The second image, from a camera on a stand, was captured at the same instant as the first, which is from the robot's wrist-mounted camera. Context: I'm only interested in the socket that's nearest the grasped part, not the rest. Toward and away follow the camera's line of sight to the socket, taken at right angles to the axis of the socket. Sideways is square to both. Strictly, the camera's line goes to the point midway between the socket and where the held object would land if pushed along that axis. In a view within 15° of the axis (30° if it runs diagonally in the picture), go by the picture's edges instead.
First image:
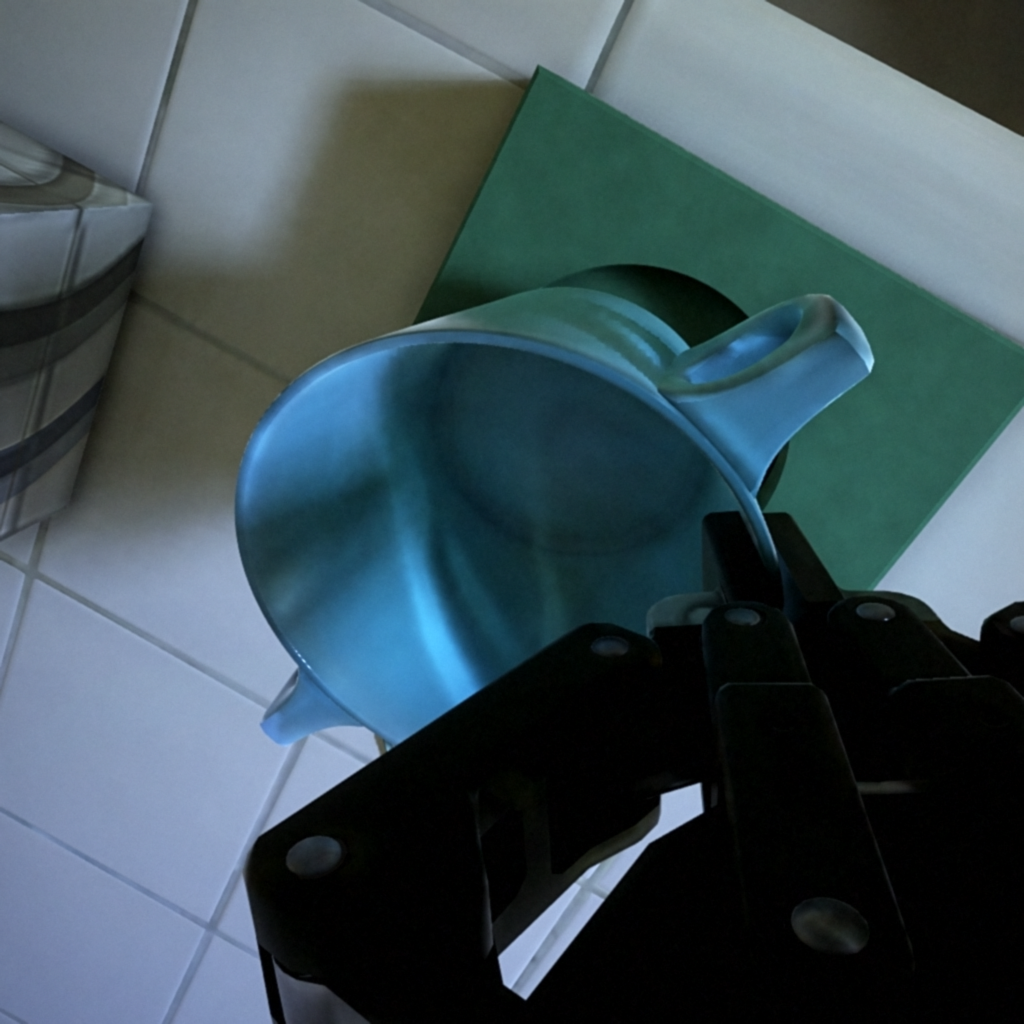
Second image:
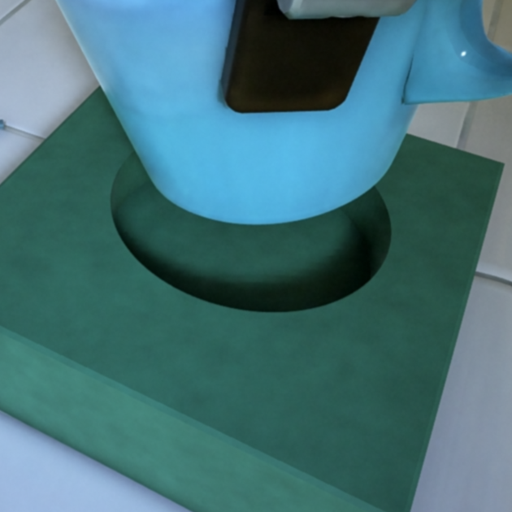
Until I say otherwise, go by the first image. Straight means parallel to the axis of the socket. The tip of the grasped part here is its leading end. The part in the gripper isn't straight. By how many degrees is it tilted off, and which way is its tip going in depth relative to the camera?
13.5°, tip toward the camera
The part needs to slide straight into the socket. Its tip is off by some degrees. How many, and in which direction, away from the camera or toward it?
13.5 degrees, toward the camera.
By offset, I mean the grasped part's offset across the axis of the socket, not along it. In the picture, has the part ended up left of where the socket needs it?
Yes
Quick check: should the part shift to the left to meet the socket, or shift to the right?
It should shift to the right.
